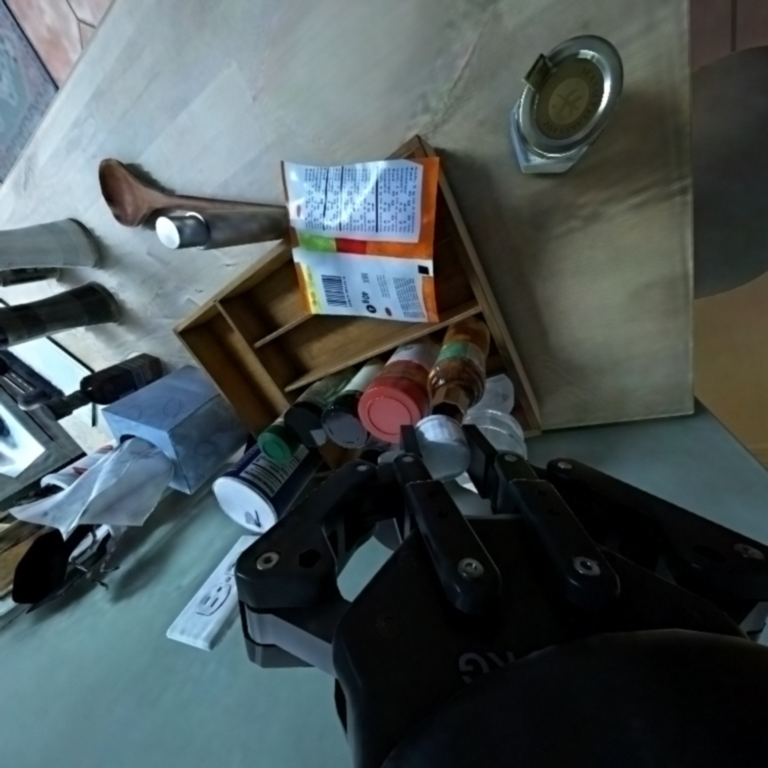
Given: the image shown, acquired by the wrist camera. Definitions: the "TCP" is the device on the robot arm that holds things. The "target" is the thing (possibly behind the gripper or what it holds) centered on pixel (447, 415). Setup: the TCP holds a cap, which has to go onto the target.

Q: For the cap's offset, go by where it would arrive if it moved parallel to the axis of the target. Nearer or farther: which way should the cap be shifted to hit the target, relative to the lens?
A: Farther
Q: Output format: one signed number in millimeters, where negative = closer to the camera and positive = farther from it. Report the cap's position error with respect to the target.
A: -5
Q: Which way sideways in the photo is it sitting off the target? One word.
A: left
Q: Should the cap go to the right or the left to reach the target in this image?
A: The right
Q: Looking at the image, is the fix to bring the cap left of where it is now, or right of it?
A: The fix is to bring it right.
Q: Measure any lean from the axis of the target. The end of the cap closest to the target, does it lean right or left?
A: It leans left.
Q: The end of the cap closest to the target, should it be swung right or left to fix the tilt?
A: It should be swung right.
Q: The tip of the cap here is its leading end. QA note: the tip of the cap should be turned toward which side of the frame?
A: Right
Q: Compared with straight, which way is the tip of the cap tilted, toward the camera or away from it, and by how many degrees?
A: Away from the camera, 9°
